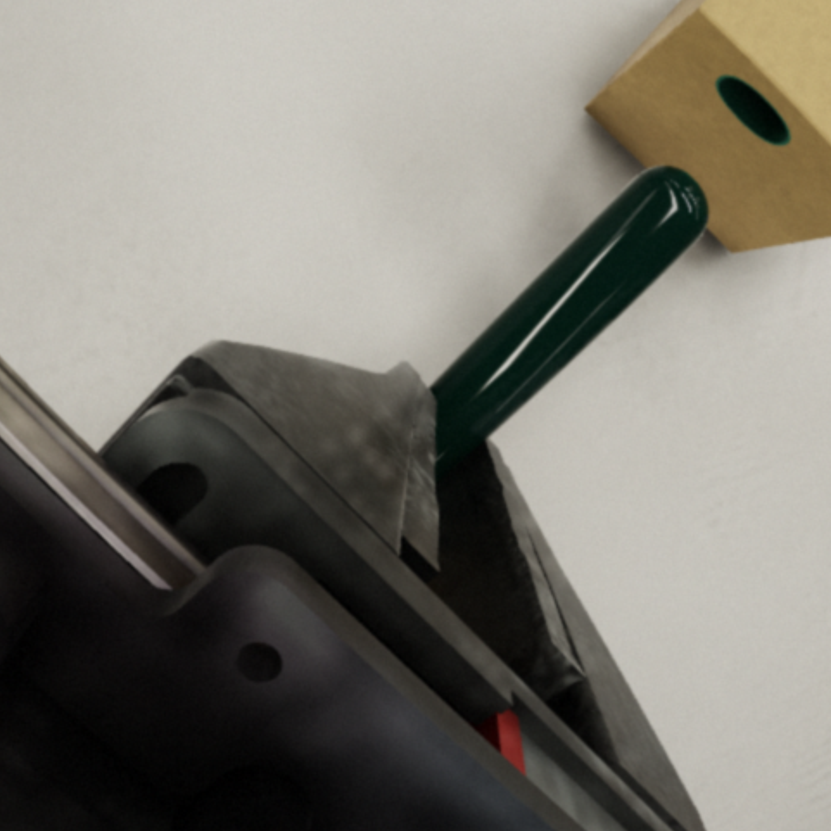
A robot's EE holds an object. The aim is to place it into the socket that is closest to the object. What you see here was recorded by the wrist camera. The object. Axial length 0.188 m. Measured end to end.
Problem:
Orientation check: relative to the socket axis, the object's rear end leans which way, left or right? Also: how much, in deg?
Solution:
left, 5°
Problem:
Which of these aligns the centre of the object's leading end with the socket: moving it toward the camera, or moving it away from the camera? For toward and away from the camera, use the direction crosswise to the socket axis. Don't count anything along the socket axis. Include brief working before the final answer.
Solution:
Leading end at (693, 183), socket at (753, 110)
Gap along the axis ≈ 20.0 mm
Pushed straight in, it lands at (757, 103)
Its miss has a component of 8.3 px toward the camera
Scale that way ≈ 2.73 px/mm
Offset = 8.3 / 2.73 = 3.0 mm
=> away
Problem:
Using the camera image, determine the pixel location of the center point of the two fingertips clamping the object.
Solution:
(385, 468)
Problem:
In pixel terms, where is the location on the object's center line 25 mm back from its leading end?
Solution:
(589, 283)
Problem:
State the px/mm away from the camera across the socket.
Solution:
2.7
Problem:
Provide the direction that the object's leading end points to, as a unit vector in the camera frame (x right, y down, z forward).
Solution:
[0.71, -0.69, -0.15]
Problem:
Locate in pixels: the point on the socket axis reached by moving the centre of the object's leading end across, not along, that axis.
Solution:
(689, 188)
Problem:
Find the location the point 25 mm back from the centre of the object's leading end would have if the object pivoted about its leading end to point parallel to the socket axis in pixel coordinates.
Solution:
(600, 293)
